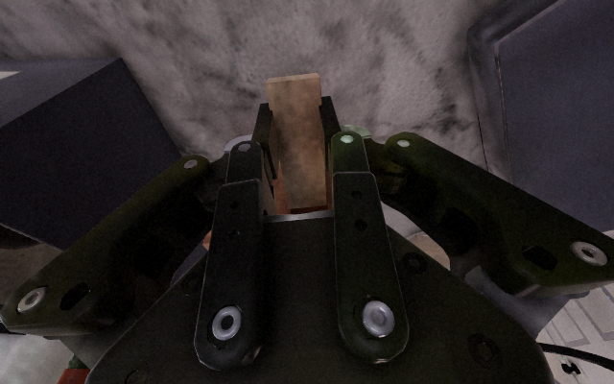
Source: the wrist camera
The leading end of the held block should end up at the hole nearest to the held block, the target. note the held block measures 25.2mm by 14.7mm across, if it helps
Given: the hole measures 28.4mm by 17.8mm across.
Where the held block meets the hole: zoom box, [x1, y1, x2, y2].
[170, 20, 400, 250]
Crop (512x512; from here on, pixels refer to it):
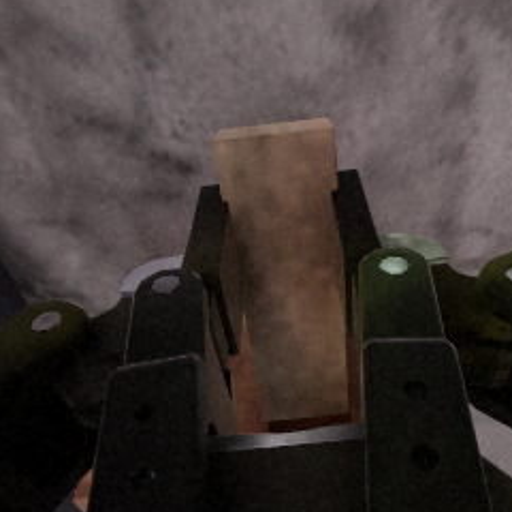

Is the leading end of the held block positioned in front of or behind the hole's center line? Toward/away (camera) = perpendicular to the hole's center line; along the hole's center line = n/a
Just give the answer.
behind

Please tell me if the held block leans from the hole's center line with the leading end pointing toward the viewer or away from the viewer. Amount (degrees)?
13° toward

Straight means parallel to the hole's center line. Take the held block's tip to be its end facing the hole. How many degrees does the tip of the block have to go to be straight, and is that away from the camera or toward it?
13°, away from the camera

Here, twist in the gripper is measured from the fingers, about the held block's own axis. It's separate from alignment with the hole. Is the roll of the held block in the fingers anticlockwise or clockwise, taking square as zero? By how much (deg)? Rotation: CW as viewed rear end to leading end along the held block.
1° anticlockwise
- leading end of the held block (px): (305, 402)
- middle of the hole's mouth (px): (307, 414)
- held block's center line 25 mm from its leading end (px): (297, 332)
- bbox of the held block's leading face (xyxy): [264, 384, 349, 422]
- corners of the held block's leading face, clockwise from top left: (265, 392), (343, 384), (349, 414), (264, 422)
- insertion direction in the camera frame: [0.08, 0.65, 0.76]
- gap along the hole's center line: 3.8 mm
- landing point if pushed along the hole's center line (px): (306, 410)
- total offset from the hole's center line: 1.8 mm
